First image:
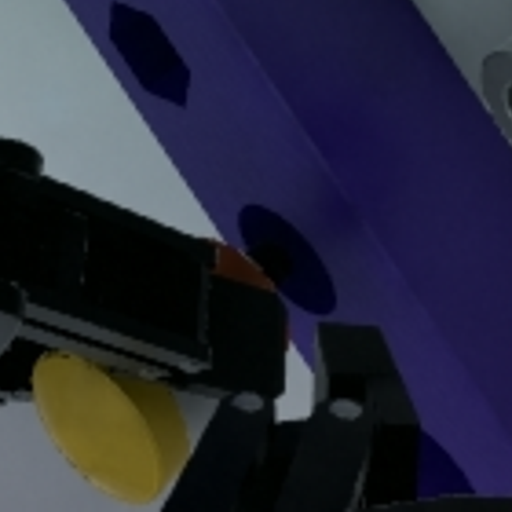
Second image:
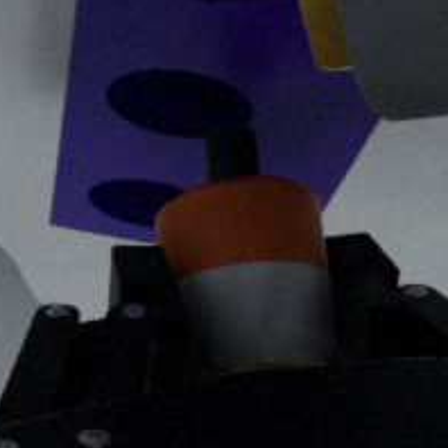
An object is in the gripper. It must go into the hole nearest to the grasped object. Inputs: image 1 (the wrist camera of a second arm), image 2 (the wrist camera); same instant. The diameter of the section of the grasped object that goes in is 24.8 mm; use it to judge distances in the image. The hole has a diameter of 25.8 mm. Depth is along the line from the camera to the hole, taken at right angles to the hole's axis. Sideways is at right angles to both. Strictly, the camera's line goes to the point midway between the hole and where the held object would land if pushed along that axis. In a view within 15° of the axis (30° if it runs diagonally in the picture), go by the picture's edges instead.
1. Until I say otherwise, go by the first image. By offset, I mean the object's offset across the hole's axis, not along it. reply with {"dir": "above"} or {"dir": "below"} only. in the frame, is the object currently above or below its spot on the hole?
{"dir": "above"}
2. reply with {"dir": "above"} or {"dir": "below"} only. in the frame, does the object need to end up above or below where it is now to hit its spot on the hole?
{"dir": "below"}
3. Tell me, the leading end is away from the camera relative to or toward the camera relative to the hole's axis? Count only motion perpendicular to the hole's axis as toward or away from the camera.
Toward
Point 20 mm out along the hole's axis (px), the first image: (213, 323)
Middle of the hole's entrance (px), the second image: (179, 105)
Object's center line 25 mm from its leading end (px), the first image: (193, 335)
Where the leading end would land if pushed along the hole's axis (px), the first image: (296, 239)
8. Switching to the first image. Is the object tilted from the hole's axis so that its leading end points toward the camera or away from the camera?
Away
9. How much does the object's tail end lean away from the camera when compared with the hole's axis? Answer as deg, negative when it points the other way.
-13.0
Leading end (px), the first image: (275, 258)
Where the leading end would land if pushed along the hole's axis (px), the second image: (233, 103)
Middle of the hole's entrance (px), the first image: (285, 260)
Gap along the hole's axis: 6 mm
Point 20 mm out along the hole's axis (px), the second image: (160, 210)
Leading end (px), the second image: (229, 134)
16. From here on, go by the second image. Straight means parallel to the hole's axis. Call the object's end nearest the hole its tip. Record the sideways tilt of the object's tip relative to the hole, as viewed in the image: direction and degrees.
Left, 13.1°
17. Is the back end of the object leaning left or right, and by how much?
Right, 13.1°
